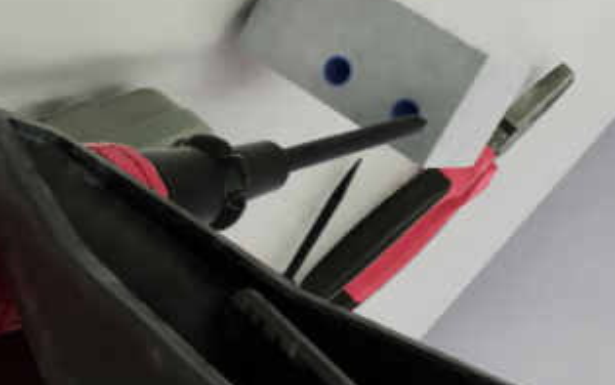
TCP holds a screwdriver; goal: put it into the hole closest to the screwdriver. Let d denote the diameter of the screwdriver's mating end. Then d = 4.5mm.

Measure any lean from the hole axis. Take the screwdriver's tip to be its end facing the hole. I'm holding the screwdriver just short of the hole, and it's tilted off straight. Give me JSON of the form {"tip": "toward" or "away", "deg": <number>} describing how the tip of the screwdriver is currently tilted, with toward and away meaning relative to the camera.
{"tip": "toward", "deg": 6}
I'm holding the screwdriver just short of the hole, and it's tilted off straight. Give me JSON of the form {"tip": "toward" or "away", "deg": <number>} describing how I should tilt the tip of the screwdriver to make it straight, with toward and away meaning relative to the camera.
{"tip": "away", "deg": 6}
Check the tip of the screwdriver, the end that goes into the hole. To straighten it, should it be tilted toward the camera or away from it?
Away from it
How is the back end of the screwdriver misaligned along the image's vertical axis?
Tilted down
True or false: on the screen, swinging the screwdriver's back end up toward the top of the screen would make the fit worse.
False
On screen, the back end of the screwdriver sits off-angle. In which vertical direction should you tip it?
Up
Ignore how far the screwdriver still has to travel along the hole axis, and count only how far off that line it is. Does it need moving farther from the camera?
Yes.
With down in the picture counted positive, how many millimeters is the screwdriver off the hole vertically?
1.3 mm
